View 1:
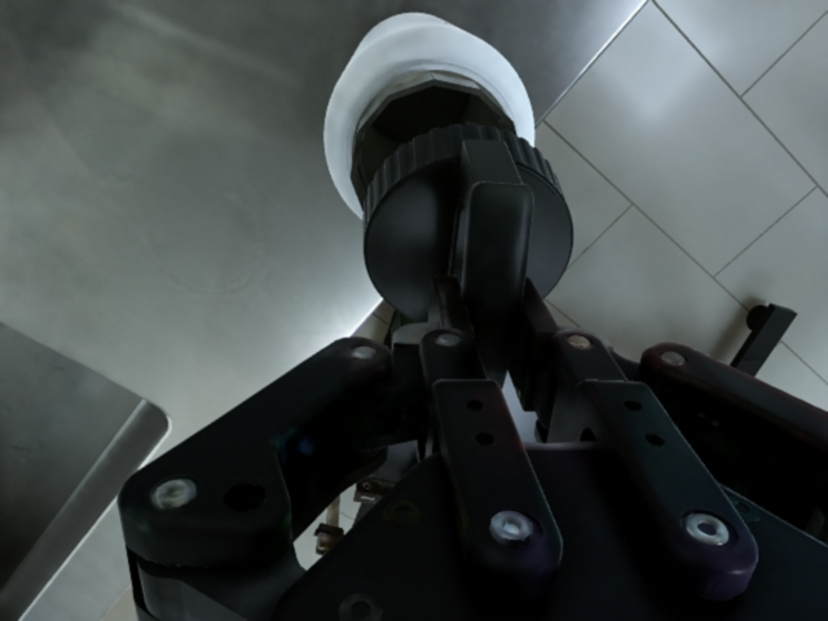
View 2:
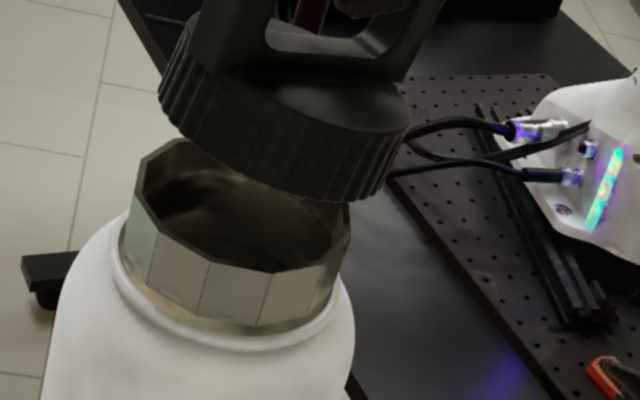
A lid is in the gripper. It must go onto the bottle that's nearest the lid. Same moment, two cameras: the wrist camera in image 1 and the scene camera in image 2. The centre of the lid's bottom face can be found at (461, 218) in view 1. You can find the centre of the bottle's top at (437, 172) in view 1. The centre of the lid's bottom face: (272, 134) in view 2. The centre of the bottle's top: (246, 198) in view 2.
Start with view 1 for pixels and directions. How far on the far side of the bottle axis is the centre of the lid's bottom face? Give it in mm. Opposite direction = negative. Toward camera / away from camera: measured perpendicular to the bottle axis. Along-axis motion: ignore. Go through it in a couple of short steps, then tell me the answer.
View 1: leading end at (461, 218), bottle at (437, 172)
View 2: leading end at (272, 134), bottle at (246, 198)
Let g be the gap along the axis, d the offset away from view 1's camera, and s the offset to the right in view 1
s ≈ 3.8 mm
In view 1 it looks 17.4 mm out along the axis: 0.27 g + 0.96 d - 0.03 s = 17.4
In view 2 it looks 19.4 mm out along the axis: 0.82 g + 0.53 d + 0.22 s = 19.4
Solving: g = 13.3 mm, d = 14.5 mm
=> 14.5

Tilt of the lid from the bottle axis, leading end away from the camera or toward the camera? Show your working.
If it were straight, the lid would be seen about 21° from end-on
It's seen about 32° from end-on
Its tail end leans 32 - 21 = 11° away from the camera, so its leading end points toward the camera
=> toward

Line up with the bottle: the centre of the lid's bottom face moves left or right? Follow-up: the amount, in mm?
3.8 mm left

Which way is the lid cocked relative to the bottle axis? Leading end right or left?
right
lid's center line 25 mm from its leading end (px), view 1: (469, 259)
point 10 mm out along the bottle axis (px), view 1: (439, 180)
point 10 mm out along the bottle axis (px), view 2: (254, 169)
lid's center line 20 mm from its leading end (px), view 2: (300, 73)
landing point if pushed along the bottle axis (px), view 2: (261, 172)
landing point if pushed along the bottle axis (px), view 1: (457, 206)
